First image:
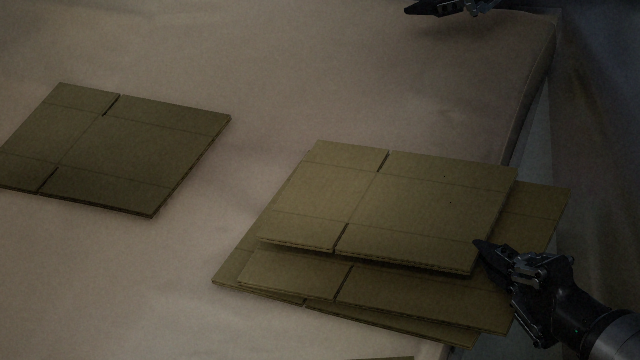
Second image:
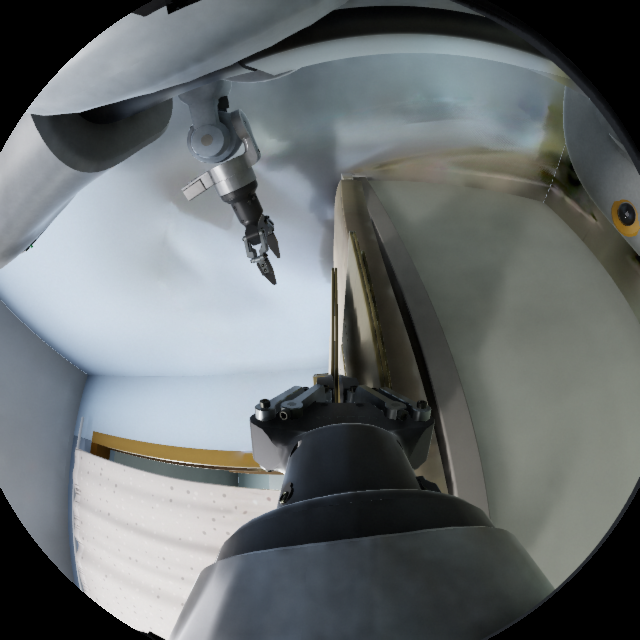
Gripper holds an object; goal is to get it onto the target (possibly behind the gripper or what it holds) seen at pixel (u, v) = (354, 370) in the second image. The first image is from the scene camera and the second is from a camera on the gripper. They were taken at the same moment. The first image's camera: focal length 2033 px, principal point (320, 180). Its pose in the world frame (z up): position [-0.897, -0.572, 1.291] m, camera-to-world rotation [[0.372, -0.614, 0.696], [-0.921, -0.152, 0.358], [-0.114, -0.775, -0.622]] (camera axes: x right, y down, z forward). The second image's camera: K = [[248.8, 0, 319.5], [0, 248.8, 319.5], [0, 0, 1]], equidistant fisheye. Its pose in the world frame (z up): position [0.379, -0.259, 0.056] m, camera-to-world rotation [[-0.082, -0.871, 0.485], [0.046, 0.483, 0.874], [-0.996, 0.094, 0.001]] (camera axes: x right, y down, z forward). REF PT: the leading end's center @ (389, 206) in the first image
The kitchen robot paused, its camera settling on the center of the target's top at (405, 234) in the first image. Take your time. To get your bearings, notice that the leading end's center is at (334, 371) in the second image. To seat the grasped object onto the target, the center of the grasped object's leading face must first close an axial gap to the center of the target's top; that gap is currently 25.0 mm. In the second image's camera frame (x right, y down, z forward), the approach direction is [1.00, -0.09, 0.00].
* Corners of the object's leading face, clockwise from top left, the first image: (317, 143), (518, 174), (470, 276), (255, 241)
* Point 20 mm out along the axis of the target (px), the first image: (404, 218)
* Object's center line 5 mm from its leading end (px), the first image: (389, 202)
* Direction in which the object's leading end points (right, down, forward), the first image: [0.04, 0.83, 0.55]
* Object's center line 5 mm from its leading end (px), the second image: (330, 371)
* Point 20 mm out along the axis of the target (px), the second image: (339, 372)
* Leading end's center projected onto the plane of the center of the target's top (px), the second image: (353, 369)
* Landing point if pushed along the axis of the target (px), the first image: (392, 226)
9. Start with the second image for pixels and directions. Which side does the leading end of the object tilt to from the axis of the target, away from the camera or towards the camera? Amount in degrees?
0°
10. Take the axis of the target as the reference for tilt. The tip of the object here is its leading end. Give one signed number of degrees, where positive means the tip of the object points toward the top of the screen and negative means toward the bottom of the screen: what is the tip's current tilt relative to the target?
-7
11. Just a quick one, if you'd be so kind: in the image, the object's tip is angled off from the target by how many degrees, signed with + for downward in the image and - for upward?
+7°
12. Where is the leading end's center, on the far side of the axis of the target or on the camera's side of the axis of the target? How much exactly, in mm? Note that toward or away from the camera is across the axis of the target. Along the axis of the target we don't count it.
18.3 mm to the far side
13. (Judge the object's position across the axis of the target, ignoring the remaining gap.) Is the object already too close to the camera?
No
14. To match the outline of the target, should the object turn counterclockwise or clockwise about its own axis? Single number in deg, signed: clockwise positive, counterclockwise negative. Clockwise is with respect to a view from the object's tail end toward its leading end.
+3
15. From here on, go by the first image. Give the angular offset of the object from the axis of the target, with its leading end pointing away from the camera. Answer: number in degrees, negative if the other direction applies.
-5
